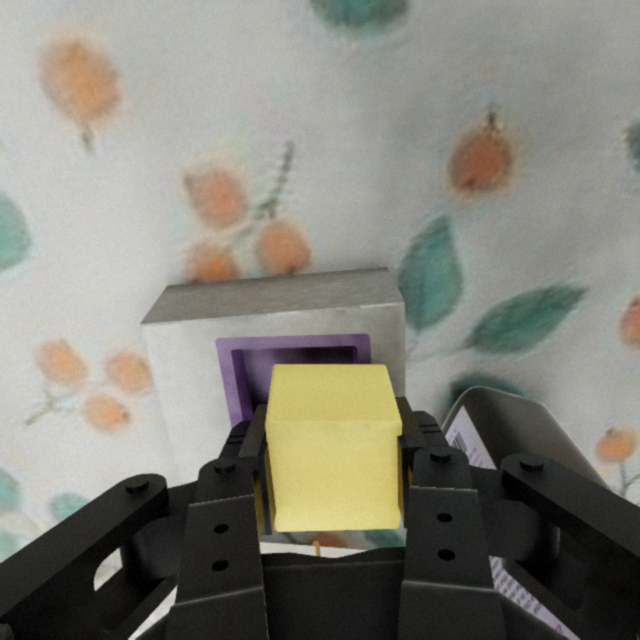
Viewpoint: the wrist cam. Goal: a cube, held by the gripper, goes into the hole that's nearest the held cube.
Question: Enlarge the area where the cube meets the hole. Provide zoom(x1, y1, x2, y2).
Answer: zoom(190, 230, 550, 590)
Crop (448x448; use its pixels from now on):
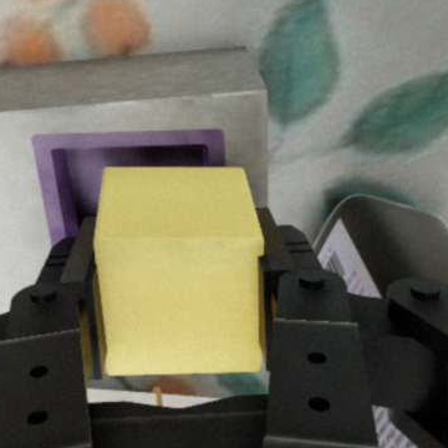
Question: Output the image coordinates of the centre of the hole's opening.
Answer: (137, 212)
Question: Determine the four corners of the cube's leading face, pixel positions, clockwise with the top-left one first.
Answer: (103, 166), (244, 158), (245, 283), (116, 290)
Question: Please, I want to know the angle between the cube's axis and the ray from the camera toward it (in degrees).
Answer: 31°
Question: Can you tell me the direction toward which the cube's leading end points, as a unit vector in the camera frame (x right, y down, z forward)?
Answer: [0.00, -0.35, 0.94]
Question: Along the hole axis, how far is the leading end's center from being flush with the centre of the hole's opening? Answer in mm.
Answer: 3.3 mm
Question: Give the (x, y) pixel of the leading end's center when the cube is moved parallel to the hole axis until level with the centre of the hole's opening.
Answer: (176, 220)
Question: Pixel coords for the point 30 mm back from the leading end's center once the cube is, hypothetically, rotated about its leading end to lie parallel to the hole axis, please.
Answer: (185, 307)
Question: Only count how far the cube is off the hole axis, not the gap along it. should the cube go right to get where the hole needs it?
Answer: no
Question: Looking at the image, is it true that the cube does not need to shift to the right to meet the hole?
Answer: Yes
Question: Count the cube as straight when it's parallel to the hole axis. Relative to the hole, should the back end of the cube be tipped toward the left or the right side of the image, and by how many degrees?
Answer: Toward the right side, 2 degrees
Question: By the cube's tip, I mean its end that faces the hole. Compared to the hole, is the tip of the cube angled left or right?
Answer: Right.
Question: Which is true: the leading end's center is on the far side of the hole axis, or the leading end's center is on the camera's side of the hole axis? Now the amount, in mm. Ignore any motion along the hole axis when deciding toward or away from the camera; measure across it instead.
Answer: far side, 3.3 mm
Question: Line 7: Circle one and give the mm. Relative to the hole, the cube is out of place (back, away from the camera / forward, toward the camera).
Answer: Back, away from the camera, 3.3 mm
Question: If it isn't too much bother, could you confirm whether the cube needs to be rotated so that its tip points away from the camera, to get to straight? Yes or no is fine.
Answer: No
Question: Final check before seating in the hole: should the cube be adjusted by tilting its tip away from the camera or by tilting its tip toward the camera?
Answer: It should be adjusted by tilting its tip 4° toward the camera.
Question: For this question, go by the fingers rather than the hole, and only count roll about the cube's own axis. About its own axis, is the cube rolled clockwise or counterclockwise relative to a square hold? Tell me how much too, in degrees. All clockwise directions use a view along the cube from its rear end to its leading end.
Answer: clockwise, 1°
